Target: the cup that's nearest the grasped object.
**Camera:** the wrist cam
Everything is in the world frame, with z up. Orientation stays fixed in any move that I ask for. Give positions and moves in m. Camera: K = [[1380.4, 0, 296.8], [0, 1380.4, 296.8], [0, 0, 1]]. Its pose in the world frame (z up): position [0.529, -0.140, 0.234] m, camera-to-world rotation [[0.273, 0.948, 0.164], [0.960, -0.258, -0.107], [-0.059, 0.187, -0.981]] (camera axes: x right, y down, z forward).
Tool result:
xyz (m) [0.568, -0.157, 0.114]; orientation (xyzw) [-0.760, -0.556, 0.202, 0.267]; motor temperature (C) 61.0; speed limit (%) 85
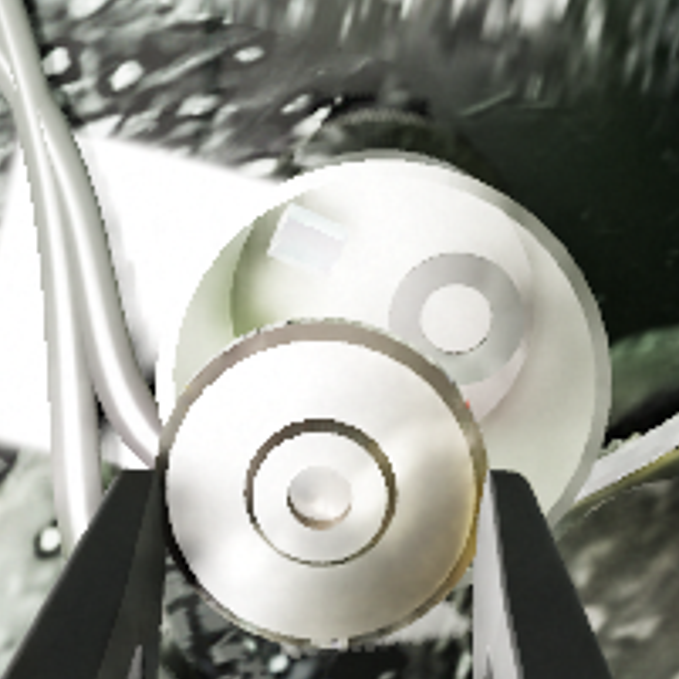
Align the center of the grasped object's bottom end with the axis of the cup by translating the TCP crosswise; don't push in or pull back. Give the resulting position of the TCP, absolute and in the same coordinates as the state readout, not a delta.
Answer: [0.574, -0.153, 0.114]
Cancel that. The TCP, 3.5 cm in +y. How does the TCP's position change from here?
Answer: [0.000, 0.035, 0.000]
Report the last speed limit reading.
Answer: 85%
